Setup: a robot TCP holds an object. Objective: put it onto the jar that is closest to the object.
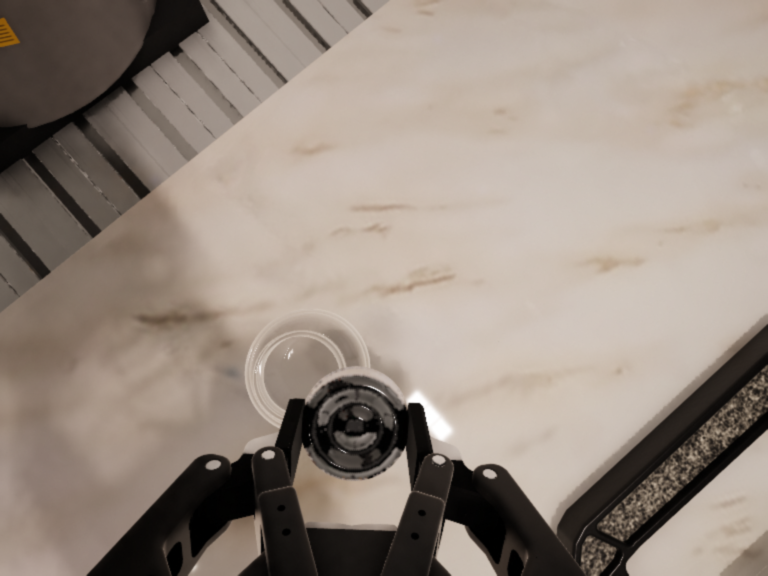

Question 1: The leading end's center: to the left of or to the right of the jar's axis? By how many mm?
29.5 mm right
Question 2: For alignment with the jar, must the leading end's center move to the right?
No
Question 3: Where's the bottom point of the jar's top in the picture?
(297,425)
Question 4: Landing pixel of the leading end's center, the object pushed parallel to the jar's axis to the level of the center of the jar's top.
(355,414)
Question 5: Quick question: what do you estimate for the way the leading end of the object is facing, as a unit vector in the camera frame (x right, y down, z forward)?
[-0.06, -0.05, 1.00]
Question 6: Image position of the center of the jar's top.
(298,377)
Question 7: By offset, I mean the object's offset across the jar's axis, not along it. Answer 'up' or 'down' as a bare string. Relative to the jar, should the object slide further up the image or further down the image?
up
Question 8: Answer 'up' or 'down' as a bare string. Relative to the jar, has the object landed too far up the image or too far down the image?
down
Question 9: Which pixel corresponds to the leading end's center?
(355,418)
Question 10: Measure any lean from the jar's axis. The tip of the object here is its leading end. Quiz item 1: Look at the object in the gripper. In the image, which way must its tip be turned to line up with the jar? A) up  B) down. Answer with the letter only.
B
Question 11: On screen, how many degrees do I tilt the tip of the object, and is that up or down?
8.9°, down
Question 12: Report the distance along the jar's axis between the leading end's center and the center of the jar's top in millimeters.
Can't tell exactly when looking along the axis: about 5 to 29 mm. A side view would settle it.
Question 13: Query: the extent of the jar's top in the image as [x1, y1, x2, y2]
[252, 331, 344, 424]
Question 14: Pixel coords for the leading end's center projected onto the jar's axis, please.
(296,379)
